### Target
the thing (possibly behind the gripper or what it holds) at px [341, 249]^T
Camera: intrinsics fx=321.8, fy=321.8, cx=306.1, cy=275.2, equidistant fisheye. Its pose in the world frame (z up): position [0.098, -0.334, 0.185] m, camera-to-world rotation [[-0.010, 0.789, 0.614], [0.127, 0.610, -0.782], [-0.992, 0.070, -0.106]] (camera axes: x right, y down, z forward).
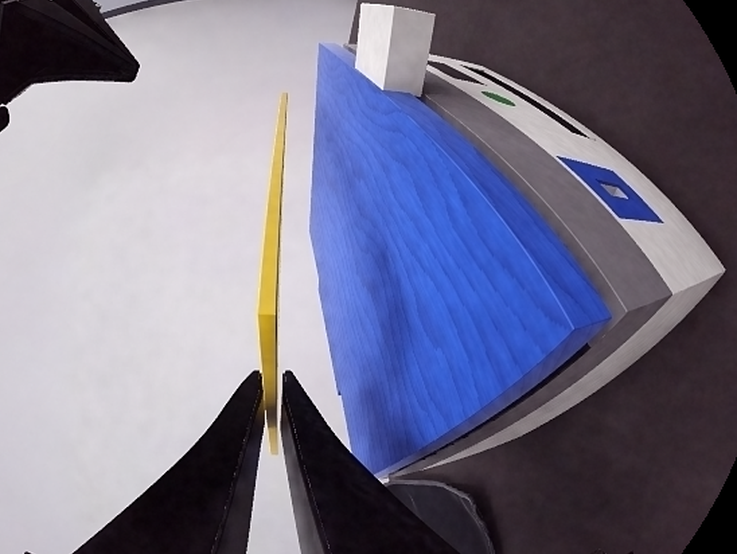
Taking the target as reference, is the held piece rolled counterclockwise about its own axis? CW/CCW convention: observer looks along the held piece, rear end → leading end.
yes

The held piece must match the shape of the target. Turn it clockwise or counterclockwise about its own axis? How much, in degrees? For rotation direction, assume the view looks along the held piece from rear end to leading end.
clockwise, 2°

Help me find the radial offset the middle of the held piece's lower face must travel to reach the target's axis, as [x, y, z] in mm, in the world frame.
[-0.9, -1.7, 0.0]

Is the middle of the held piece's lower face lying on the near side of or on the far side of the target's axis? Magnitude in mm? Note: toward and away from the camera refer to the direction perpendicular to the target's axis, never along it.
Can't tell exactly from this view: somewhere between 7.0 mm to the near side and 5.0 mm to the far side. I'd look again from closer, or from another side.

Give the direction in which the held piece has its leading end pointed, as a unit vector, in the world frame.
[0.06, 0.08, -0.99]

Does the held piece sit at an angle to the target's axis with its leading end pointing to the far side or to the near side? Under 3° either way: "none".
none

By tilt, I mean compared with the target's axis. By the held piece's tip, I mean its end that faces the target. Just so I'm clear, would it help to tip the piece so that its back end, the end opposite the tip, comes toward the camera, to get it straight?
Yes

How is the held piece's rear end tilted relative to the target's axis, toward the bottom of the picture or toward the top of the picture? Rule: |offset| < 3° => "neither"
up

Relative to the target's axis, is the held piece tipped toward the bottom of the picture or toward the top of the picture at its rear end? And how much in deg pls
up, 5°

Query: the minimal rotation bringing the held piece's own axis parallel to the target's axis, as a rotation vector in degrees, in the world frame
[-5, 3, 0]

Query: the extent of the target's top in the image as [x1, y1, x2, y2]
[308, 41, 577, 485]

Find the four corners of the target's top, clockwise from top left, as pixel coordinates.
(318, 41), (577, 330), (353, 485), (308, 239)

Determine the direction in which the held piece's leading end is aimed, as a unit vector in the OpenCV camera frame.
[1.00, 0.03, 0.08]

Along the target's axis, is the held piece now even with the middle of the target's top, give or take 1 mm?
no

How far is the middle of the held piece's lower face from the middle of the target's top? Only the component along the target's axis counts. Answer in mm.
26.8 mm

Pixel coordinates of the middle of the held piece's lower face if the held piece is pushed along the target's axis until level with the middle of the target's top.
(341, 253)
